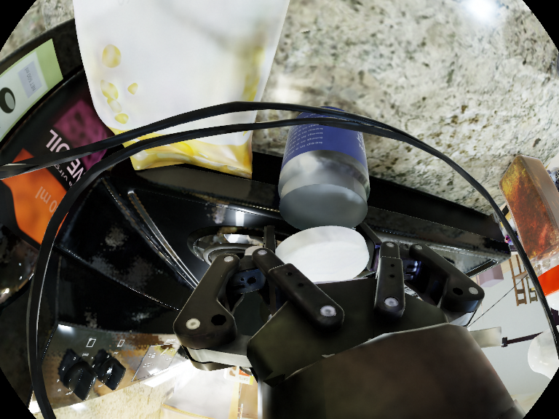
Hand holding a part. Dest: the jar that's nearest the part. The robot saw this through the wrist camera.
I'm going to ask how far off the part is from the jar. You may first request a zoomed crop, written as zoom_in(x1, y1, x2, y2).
zoom_in(270, 150, 450, 330)
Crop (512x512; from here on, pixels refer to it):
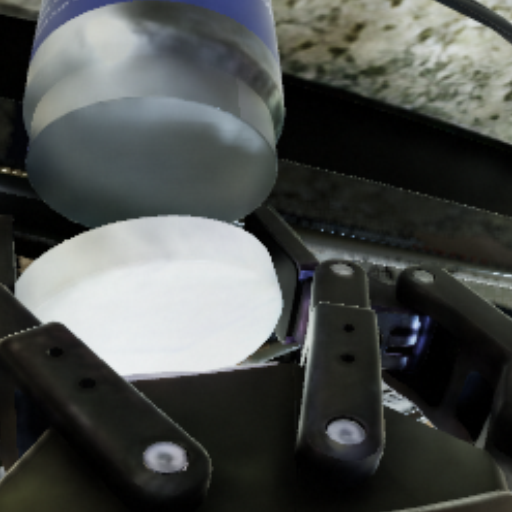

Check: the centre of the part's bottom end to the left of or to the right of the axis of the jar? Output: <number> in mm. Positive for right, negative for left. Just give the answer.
0

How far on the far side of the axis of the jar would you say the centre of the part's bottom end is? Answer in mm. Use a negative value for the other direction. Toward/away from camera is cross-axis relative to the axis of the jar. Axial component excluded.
23

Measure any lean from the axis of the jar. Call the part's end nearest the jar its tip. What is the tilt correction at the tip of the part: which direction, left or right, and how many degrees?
Right, 12°

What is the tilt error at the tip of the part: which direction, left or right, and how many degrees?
Left, 12°

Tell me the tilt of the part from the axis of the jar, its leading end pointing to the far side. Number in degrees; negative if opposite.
10

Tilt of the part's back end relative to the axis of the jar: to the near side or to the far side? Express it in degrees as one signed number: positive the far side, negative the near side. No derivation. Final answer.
-10
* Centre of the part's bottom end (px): (143, 301)
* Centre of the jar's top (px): (151, 180)
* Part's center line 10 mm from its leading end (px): (149, 337)
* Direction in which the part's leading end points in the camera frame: [-0.04, -0.71, 0.70]
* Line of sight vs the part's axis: 59°
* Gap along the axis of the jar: 21 mm
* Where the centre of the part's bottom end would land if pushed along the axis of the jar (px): (147, 228)
